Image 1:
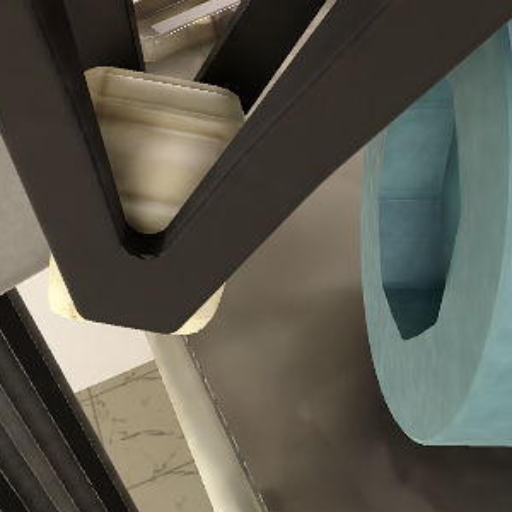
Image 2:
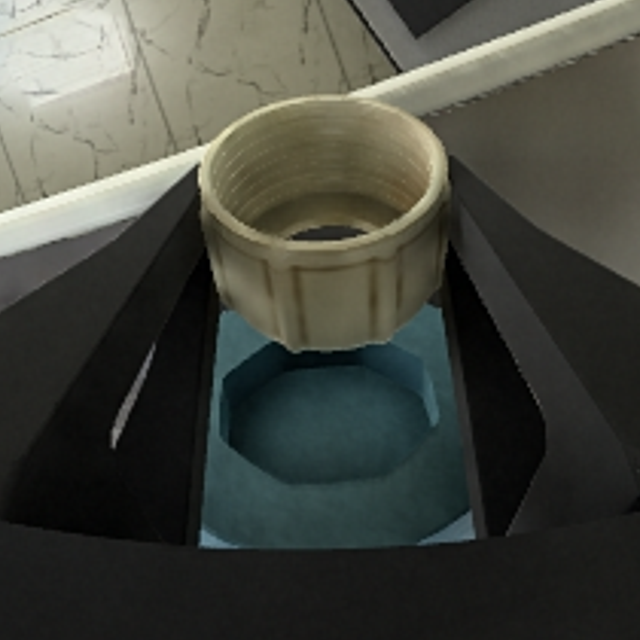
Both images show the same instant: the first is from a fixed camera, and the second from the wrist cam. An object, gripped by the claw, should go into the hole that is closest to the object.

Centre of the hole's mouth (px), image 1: x=411, y=202
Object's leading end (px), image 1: x=224, y=218
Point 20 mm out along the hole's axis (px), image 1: x=279, y=202
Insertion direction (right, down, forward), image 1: [1.00, 0.00, -0.04]
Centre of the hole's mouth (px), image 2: x=326, y=399
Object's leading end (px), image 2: x=330, y=272
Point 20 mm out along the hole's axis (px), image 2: x=320, y=324
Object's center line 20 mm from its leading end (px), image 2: x=323, y=186
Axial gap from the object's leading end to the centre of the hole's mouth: 28.3 mm
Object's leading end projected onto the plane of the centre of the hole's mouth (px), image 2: x=338, y=384
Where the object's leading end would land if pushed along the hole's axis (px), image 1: x=403, y=218
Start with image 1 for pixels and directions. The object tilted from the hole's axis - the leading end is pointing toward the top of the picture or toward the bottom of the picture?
Down
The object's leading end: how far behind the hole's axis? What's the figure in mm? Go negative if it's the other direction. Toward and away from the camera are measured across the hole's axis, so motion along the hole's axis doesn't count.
4.1
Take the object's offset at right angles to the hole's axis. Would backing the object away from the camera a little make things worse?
Yes
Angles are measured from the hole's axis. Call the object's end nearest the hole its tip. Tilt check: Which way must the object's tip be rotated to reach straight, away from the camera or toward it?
The tip must be rotated 6° toward the camera.
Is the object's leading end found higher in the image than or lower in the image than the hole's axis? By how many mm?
Lower, 2.5 mm
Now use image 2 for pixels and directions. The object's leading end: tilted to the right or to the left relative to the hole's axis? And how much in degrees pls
Right, 1°
